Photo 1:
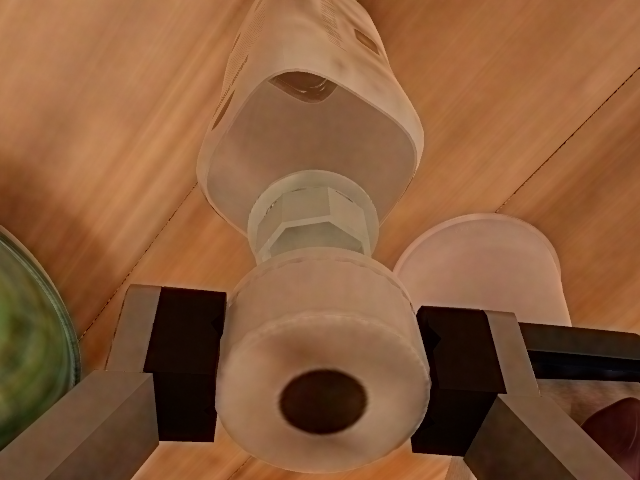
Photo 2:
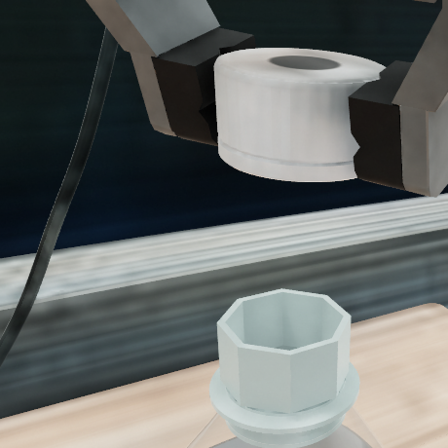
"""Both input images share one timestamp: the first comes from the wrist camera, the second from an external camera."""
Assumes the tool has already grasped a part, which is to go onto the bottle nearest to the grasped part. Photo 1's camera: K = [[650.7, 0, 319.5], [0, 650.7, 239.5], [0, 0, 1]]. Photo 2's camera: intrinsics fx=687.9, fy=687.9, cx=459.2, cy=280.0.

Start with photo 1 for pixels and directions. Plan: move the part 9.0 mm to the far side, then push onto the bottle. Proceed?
Yes. It's already straight, so go ahead.
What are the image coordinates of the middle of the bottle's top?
(315, 267)
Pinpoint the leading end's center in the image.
(319, 326)
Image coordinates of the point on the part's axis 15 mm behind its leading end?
(322, 391)
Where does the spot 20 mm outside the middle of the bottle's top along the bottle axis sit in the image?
(318, 325)
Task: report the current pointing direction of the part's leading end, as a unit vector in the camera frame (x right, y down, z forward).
[-0.04, -0.51, 0.86]
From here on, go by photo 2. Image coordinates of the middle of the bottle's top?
(286, 318)
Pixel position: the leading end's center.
(305, 155)
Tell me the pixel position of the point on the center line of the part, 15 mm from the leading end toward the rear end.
(305, 76)
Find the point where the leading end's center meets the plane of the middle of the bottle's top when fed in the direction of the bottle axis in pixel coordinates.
(304, 299)
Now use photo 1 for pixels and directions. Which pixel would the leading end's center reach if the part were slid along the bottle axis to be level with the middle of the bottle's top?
(313, 231)
